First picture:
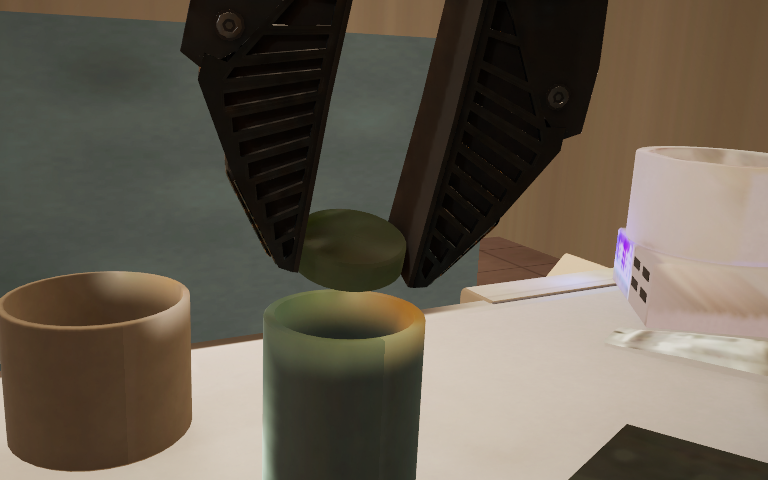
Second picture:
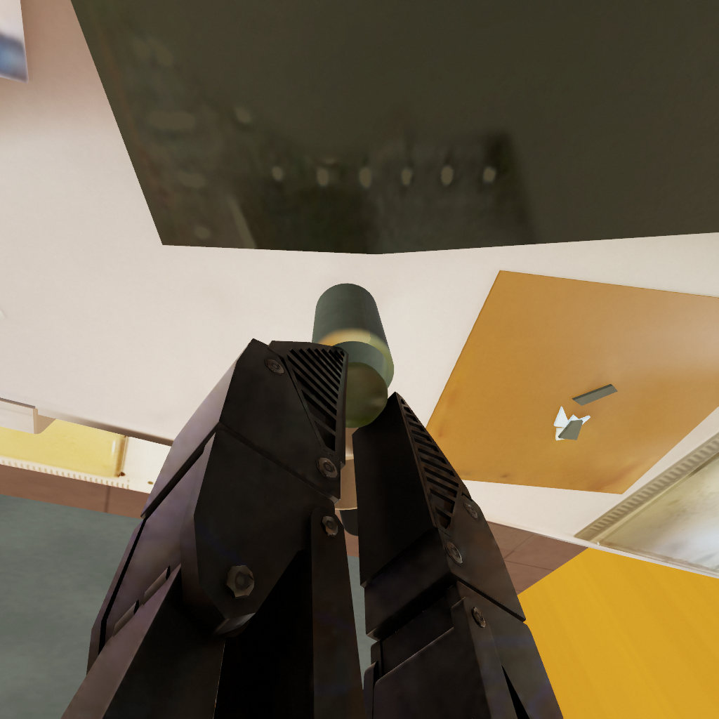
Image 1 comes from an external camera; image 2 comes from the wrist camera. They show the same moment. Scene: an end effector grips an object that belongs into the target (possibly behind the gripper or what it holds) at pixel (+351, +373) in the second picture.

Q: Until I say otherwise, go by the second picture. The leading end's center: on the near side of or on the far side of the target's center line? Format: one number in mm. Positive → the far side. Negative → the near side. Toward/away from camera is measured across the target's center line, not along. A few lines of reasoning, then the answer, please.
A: The second picture: leading end at x=352, y=391, target at x=351, y=373
The first picture: leading end at x=346, y=260, target at x=344, y=313
Let g be the gap along the axis, d the offset away from the second picture's camera, and s the offset to the right in the second picture
s ≈ -0.1 mm
In the second picture it looks 7.4 mm out along the axis: 0.57 g + 0.82 d = 7.4
In the first picture it looks 12.1 mm out along the axis: 0.94 g + 0.19 d - 0.28 s = 12.1
Solving: g = 12.8 mm, d = 0.1 mm
Final answer: +0.1
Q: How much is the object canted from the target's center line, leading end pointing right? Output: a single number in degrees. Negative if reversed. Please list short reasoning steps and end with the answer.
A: Leading end at x=352, y=391
10 mm back along its center line: x=358, y=402
If it were straight, that would be at x=354, y=408
The difference has a component of 4.7 px right
At about 2.64 px/mm, that's 4.7 / 2.64 = 1.8 mm
Its back end leans asin(1.8 / 10) = 10° that way, so its leading end points left
Final answer: -10
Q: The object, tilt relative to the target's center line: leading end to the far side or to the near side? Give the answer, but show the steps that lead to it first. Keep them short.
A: Leading end at x=352, y=391
10 mm back along its center line: x=358, y=402
If it were straight, that would be at x=354, y=408
The difference has a component of 4.7 px to the near side
At about 2.03 px/mm, that's 4.7 / 2.03 = 2.3 mm
Its back end leans asin(2.3 / 10) = 13° that way, so its leading end points to the far side
Final answer: far side
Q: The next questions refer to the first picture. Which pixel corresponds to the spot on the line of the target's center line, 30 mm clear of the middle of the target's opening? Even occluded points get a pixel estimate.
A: x=349, y=187
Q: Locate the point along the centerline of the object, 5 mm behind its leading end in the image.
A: x=349, y=242
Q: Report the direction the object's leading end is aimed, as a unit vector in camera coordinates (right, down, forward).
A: [-0.15, 0.86, 0.49]
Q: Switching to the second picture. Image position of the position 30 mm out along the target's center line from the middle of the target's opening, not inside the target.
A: x=355, y=421
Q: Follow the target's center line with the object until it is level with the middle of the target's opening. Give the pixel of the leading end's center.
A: x=351, y=374
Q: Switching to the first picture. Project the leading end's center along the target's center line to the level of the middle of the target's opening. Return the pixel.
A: x=344, y=313
